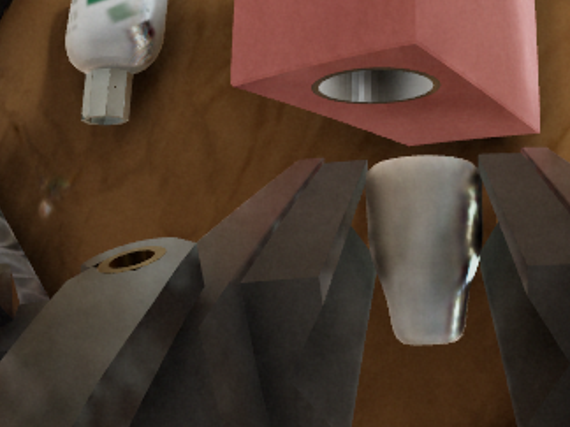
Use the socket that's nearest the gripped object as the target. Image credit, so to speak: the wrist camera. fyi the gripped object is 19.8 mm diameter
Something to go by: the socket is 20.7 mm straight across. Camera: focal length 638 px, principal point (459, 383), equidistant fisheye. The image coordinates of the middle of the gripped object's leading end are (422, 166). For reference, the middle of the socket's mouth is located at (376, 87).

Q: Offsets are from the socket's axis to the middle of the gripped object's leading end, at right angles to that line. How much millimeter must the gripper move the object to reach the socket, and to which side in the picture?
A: 8.0 mm to the left

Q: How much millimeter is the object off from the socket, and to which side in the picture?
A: 8.0 mm to the right

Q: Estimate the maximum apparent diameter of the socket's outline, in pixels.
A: 114 px

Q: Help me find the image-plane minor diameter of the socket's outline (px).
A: 32 px

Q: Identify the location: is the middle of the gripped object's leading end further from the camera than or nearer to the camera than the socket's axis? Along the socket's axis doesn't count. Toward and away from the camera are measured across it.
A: Nearer

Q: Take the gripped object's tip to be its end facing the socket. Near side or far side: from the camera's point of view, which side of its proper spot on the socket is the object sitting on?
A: Near side

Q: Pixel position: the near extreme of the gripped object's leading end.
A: (425, 152)

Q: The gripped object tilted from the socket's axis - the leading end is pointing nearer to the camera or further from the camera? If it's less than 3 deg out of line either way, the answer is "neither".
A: Further

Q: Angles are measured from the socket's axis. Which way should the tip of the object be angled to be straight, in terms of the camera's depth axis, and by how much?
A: Toward the camera, 4°

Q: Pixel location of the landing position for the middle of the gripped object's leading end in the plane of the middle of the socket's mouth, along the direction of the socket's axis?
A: (421, 75)

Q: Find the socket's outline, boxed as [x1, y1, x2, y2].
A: [318, 69, 432, 102]

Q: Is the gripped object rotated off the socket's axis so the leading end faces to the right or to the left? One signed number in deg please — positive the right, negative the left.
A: 0

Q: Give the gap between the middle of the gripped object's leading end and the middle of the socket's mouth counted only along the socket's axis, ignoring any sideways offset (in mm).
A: 16.5 mm

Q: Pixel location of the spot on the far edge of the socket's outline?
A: (377, 102)

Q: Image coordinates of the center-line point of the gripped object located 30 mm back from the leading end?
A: (426, 342)

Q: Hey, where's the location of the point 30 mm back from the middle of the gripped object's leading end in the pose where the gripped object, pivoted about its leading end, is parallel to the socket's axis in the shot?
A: (427, 341)
